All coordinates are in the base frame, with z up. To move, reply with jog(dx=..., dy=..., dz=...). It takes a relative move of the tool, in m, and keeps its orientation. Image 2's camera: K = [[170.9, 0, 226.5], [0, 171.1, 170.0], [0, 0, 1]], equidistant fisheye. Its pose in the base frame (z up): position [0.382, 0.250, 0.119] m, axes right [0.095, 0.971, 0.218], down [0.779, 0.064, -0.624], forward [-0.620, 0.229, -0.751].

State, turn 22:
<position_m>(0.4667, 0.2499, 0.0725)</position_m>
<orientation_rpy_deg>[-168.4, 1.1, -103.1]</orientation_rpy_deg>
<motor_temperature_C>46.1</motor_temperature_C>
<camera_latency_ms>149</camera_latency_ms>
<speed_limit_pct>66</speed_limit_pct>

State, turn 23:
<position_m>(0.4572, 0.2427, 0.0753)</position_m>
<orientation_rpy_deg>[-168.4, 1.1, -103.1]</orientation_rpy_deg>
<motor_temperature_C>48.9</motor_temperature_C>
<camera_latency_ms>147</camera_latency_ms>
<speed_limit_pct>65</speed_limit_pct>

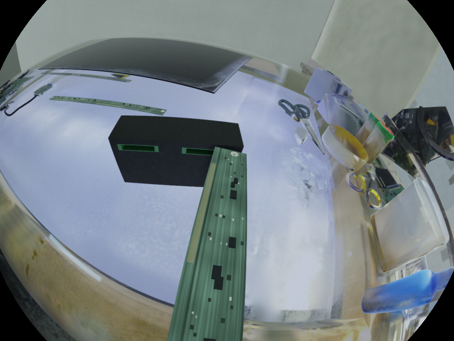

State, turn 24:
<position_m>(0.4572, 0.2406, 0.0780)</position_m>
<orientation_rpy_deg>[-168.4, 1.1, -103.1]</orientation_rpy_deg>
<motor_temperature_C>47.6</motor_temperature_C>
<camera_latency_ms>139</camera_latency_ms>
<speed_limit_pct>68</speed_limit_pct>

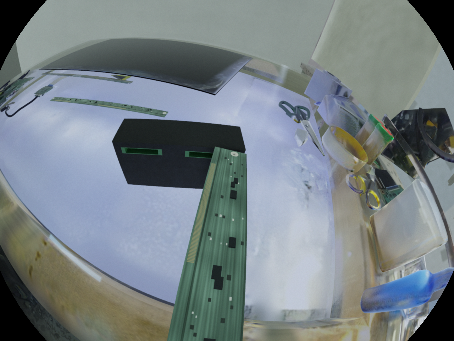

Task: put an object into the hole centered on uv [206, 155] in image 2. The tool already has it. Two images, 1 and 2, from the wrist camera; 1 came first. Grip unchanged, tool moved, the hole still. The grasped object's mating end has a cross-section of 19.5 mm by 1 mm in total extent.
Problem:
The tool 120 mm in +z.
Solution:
jog(dx=0.0000, dy=0.0000, dz=0.1200)
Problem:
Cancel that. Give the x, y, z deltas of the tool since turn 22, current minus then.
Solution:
(-0.0095, -0.0093, 0.0055)
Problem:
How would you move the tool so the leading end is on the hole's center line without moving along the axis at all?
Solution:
jog(dx=0.0000, dy=-0.0131, dz=-0.0093)
